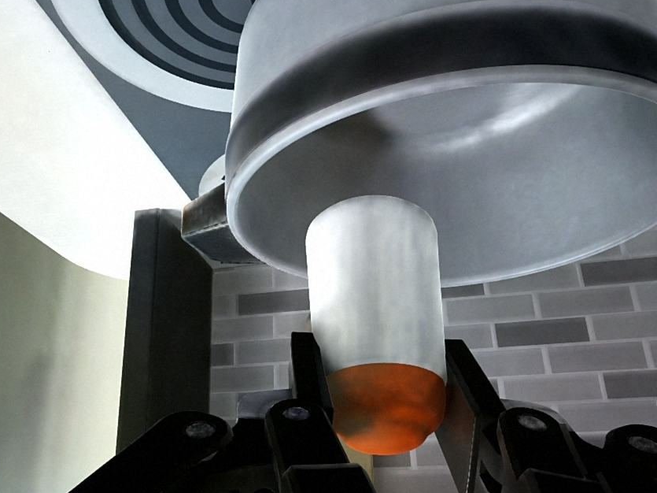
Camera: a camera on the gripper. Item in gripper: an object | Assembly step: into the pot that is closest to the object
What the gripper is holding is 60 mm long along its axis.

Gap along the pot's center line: 4.8 mm
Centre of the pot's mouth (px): (449, 216)
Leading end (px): (369, 230)
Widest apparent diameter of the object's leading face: 124 px
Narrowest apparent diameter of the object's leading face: 72 px
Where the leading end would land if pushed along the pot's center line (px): (368, 214)
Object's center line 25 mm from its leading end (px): (375, 310)
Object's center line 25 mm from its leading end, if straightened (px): (376, 318)
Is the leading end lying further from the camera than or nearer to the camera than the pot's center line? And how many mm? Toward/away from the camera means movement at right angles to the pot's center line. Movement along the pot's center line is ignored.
7.1 mm nearer
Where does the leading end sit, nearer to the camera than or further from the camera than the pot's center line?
Nearer
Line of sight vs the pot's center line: 66°
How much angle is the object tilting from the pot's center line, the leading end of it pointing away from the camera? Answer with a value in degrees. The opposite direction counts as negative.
+12
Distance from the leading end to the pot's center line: 22.8 mm
